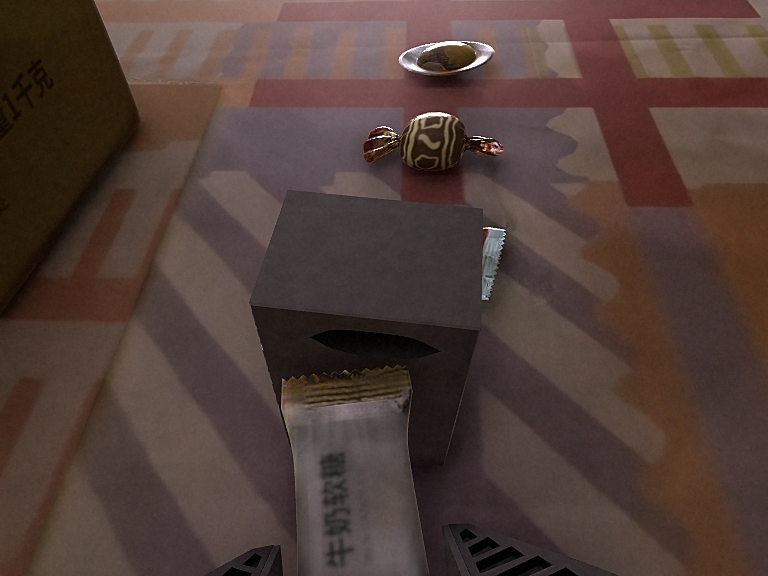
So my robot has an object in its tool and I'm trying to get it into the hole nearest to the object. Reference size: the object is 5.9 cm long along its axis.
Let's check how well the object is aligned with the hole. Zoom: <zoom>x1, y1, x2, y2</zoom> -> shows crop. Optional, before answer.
<zoom>200, 196, 580, 576</zoom>
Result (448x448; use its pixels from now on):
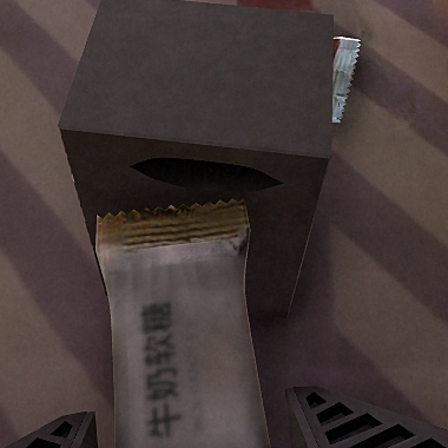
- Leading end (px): (171, 205)
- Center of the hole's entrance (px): (205, 175)

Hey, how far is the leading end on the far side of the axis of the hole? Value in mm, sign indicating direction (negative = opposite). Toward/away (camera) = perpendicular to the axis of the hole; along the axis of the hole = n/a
+4.6

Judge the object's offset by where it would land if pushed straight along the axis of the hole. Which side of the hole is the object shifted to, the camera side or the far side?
The far side, 4.6 mm.

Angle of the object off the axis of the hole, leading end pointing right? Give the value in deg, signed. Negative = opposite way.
-14

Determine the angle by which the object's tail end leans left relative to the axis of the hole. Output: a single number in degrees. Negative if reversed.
-14
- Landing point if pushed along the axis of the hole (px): (175, 185)
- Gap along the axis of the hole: 4.1 mm
